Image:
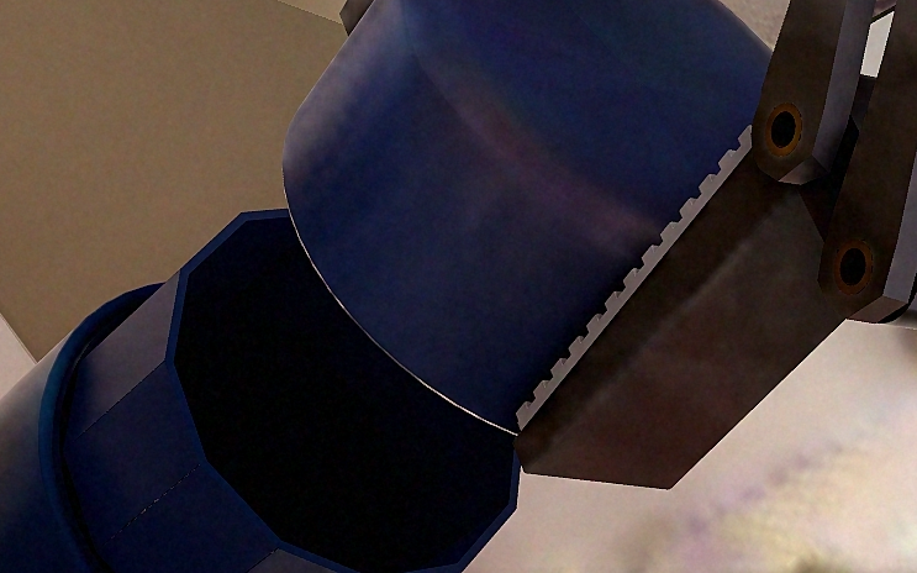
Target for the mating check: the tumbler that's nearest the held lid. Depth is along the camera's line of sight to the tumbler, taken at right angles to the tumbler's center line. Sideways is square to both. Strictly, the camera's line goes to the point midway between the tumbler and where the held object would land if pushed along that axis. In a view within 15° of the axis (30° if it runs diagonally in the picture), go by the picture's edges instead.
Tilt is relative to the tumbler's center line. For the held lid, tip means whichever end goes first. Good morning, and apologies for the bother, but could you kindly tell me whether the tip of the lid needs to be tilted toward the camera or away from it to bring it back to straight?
Away
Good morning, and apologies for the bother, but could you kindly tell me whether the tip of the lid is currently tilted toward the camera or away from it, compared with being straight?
Toward
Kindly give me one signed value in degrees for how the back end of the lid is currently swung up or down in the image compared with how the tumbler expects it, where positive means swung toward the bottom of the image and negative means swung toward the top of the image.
-11°
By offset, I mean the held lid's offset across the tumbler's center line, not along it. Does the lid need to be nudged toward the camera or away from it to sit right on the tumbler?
Away from it
